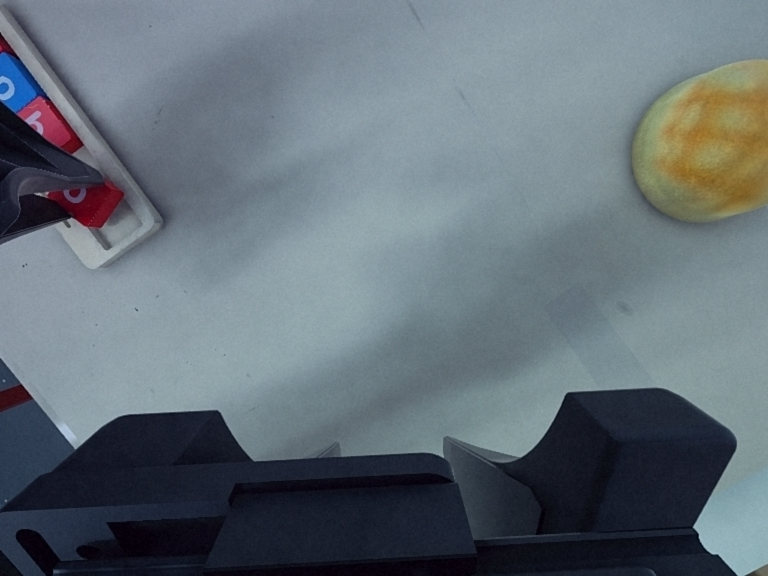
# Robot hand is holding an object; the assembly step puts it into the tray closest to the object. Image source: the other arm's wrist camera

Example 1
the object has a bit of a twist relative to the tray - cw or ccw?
ccw
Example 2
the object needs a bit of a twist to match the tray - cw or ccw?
cw
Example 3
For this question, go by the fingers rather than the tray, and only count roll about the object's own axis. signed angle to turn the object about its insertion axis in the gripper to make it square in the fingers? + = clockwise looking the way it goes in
+10°
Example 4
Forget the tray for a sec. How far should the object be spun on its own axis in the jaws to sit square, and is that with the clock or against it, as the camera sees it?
10 degrees with the clock
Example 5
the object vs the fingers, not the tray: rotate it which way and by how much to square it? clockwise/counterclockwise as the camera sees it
clockwise, 10°
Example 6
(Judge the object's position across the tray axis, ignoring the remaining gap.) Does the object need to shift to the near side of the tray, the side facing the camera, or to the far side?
far
